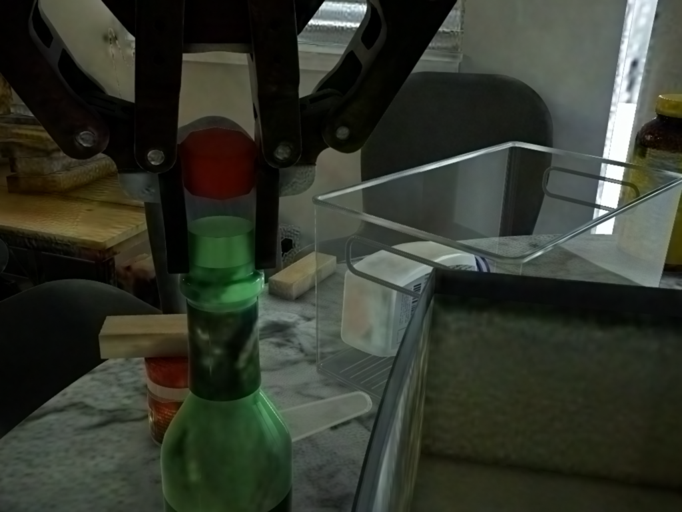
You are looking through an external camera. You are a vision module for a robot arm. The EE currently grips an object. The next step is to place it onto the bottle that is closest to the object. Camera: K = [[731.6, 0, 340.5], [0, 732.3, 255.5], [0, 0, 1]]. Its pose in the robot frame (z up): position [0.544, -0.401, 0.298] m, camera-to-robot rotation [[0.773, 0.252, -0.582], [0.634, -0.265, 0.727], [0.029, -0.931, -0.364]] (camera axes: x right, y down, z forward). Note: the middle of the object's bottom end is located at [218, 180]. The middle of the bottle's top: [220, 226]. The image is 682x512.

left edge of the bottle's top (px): [186, 226]
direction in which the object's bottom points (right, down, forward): [-0.07, 0.82, 0.57]
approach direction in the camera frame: [-0.03, 0.93, 0.36]
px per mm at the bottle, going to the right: 3.1

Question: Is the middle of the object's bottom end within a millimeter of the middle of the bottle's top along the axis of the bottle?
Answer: no
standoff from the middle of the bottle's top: 15 mm
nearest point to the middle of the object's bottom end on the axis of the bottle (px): [219, 180]
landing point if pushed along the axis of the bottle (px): [220, 226]

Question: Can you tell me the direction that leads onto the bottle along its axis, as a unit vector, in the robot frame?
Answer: [0.00, 0.00, -1.00]

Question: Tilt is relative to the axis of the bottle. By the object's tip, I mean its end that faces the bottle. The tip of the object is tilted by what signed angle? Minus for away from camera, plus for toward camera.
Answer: -13.5°

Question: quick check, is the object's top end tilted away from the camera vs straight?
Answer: no

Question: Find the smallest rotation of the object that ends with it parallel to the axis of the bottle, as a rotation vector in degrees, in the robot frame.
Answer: [-9, -11, 0]

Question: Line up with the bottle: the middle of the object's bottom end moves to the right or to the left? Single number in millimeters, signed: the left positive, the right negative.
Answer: 0

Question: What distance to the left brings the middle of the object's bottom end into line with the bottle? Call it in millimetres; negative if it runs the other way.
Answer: 0

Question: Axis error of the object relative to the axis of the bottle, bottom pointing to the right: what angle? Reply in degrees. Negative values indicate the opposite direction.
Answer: -0.5

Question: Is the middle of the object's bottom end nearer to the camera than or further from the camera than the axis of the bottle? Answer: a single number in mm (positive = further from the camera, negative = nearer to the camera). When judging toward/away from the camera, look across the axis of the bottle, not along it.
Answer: 0
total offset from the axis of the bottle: 0 mm
